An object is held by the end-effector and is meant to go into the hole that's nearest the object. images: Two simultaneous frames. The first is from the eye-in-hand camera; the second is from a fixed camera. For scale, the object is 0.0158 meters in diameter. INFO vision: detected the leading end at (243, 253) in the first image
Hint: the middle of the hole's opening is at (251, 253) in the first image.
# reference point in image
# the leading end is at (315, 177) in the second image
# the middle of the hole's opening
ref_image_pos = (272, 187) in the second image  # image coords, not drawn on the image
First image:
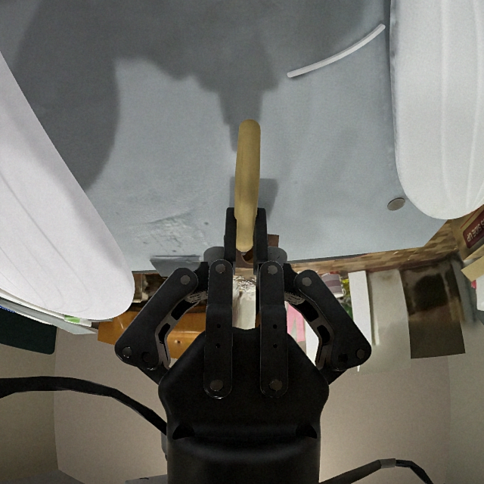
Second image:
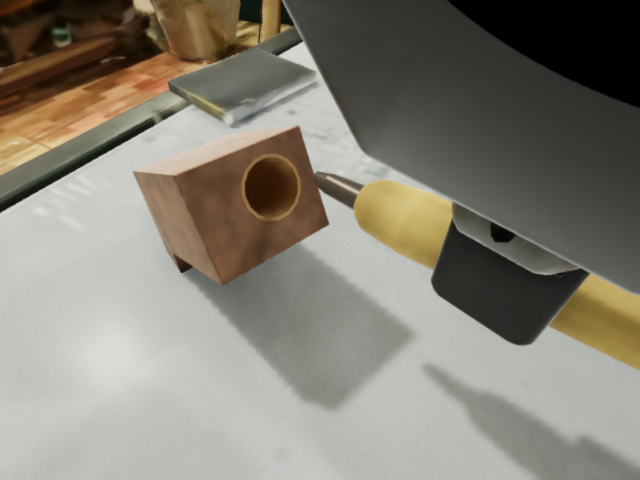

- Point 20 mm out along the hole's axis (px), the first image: (255, 254)
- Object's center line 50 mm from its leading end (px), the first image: (244, 224)
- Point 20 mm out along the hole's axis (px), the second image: (312, 192)
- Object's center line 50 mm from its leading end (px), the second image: (491, 259)
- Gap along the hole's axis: 9.6 mm
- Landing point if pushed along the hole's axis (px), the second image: (297, 176)
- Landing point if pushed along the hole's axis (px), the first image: (241, 253)
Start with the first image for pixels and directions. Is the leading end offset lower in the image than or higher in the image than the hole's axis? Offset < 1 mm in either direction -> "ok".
ok
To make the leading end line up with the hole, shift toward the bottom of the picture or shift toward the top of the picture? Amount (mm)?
Down, 0.7 mm
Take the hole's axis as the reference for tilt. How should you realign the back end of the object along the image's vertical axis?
Tilt it down
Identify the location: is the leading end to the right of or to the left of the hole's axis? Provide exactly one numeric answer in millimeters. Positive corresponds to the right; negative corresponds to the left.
-8.8
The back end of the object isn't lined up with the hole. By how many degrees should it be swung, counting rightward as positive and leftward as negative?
+6°
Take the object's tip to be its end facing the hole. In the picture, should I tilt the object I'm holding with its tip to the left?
Yes
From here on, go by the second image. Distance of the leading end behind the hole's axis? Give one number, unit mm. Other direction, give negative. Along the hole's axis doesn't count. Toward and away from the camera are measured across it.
7.9
